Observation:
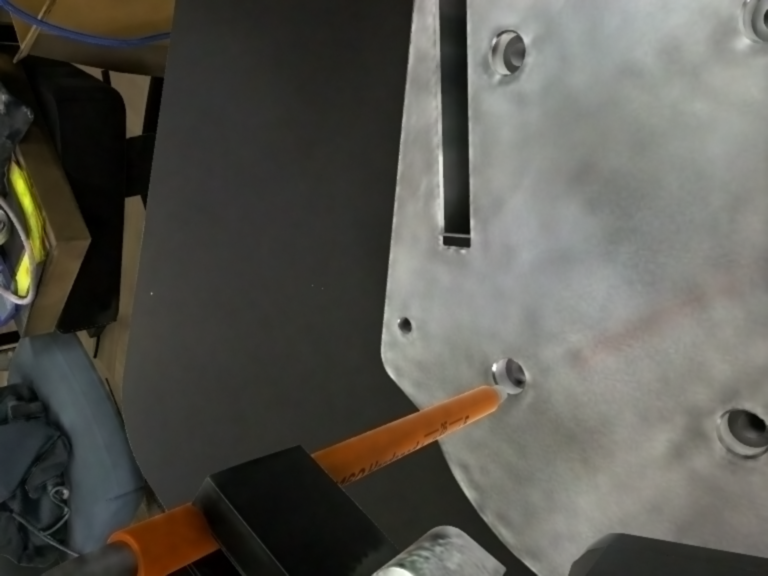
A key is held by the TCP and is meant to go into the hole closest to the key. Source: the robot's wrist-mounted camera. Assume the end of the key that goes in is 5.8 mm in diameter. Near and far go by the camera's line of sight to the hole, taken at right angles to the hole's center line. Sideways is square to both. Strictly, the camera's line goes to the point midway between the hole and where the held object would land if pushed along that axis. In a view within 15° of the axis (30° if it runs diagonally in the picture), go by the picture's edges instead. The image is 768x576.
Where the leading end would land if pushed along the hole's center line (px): [522, 382]
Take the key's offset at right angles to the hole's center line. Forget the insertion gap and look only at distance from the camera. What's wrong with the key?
Too close to the camera.
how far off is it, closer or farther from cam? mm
closer, 3.9 mm
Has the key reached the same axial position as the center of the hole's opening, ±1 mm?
No
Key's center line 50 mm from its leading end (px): [429, 424]
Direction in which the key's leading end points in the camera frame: [0.49, -0.02, 0.87]
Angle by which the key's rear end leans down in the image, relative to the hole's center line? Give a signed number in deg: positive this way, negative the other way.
-1
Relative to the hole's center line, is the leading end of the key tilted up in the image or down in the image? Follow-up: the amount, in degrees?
Down, 1°
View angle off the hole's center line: 39°
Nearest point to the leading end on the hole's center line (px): [487, 386]
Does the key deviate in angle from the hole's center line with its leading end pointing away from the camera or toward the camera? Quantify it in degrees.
Away, 18°
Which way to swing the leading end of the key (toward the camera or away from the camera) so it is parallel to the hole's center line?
Toward
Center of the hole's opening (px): [508, 376]
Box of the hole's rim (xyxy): [493, 359, 524, 394]
